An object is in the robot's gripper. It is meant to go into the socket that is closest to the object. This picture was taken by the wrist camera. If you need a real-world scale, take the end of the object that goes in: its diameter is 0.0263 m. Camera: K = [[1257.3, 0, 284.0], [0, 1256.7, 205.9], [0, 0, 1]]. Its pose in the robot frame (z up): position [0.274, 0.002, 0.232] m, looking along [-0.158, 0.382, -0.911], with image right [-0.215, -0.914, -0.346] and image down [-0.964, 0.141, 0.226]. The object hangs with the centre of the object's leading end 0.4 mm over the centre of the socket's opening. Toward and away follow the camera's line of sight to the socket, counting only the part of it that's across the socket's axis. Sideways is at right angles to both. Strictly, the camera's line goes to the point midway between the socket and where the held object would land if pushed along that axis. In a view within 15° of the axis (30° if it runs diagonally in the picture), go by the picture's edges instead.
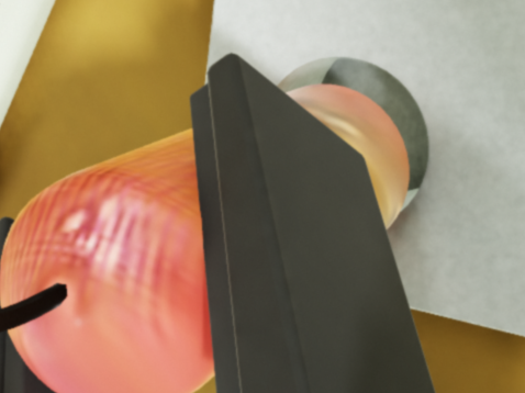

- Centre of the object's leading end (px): [328, 167]
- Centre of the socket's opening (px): [341, 144]
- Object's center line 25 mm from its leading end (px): [268, 201]
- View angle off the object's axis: 22 degrees
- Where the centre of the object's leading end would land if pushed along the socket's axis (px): [329, 167]
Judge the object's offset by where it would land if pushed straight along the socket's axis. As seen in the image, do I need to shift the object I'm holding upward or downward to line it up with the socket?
upward
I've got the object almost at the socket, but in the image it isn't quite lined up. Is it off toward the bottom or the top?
bottom
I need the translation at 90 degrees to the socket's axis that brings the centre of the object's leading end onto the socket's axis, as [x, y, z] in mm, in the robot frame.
[3.1, -2.7, 0.0]
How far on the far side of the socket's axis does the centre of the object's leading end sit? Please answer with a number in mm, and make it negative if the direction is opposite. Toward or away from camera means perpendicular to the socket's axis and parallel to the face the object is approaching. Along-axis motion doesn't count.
3.6
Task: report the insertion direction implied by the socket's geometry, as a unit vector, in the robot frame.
[0.00, 0.00, -1.00]
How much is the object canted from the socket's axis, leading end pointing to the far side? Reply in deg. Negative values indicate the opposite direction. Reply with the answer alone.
0
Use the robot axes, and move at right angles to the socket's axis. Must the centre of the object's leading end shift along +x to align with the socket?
Yes
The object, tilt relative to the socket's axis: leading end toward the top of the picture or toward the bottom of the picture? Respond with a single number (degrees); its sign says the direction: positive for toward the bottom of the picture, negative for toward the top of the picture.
1
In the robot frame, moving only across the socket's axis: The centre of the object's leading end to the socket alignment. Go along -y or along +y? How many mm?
2.7 mm -y
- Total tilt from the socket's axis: 1 degree
